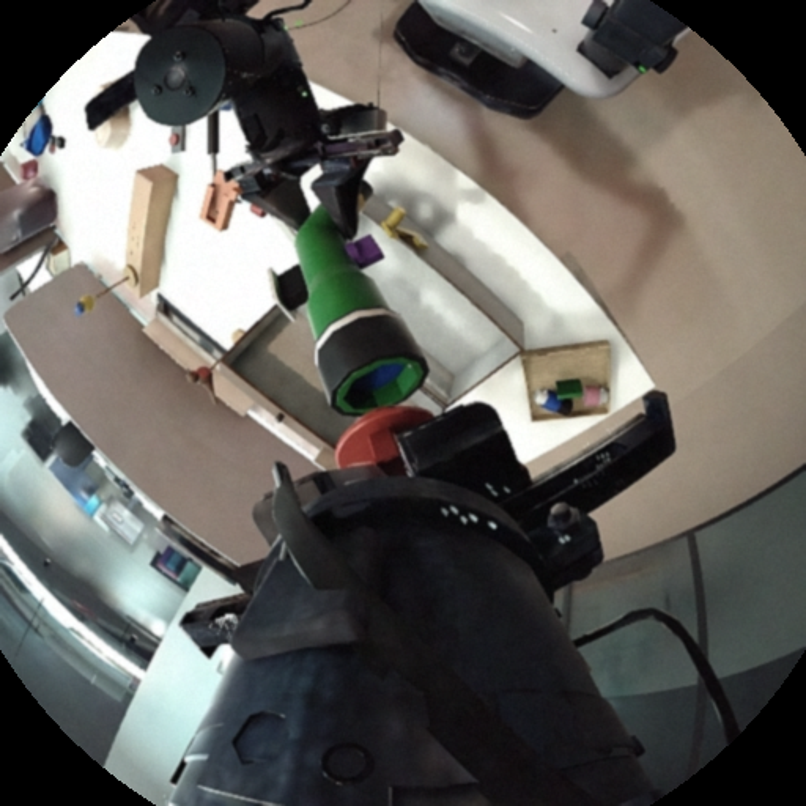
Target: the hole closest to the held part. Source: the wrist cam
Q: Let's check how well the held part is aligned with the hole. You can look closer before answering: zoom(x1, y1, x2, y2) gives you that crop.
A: zoom(280, 340, 460, 520)
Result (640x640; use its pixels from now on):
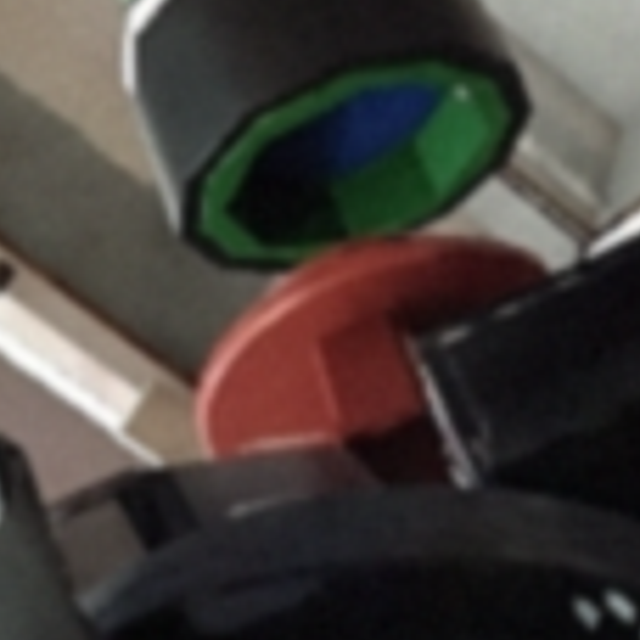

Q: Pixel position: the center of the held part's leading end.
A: (374, 324)

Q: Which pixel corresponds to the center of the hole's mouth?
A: (359, 172)

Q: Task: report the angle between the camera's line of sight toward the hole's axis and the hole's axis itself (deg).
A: 61°

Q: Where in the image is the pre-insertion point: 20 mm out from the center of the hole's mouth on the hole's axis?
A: (405, 277)

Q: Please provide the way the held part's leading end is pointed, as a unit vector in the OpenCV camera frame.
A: [-0.30, -0.68, 0.67]

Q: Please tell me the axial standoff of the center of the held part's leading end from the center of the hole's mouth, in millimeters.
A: 25.1 mm

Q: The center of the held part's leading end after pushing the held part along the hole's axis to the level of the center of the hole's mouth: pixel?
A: (317, 190)

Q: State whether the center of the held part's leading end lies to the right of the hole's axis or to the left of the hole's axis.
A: left

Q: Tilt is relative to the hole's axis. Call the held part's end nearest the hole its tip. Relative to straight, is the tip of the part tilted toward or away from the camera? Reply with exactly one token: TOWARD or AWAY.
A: AWAY

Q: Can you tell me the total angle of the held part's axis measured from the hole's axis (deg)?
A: 17°
